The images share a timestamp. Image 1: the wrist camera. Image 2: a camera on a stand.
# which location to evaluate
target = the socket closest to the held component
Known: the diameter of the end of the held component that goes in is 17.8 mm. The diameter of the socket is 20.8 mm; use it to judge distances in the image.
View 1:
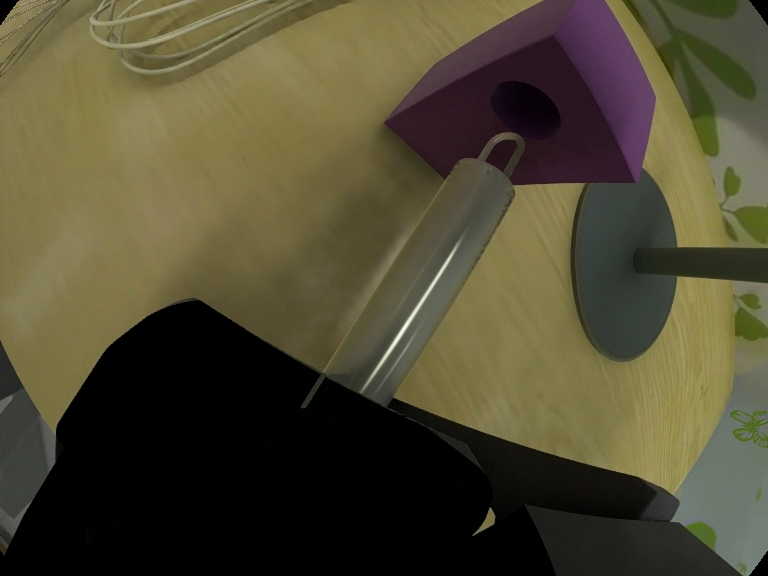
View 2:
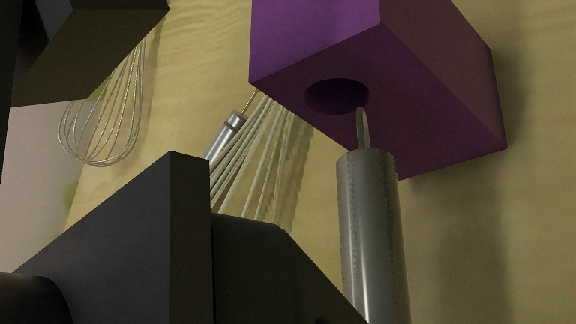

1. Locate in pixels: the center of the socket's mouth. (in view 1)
[524, 111]

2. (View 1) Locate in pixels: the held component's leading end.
[512, 133]

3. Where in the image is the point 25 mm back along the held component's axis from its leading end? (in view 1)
[474, 198]

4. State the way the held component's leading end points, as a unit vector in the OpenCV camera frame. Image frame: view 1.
[0.53, -0.84, 0.05]

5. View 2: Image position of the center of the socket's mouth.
[336, 97]

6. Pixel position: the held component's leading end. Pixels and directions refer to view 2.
[361, 109]

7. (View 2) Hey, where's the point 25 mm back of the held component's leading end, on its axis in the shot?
[367, 181]

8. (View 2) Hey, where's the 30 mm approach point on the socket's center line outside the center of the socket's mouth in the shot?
[339, 185]

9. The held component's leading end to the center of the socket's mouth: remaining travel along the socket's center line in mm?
2.6 mm

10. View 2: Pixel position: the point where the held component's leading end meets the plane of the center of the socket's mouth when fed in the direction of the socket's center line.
[361, 102]

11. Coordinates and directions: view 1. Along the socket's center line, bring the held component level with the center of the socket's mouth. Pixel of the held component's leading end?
[516, 127]

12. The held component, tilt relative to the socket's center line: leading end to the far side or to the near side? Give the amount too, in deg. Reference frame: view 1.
Near side, 1 deg

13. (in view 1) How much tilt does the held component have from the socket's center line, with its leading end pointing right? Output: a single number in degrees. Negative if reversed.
-1

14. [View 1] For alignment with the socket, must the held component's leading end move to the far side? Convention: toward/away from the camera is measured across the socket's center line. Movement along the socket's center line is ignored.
No

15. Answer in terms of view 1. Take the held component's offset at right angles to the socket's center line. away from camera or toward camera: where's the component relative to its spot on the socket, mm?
away from camera, 8.2 mm

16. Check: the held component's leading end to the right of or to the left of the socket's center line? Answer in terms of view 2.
Right

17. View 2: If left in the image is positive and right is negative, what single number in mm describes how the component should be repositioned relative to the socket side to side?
+7.4 mm
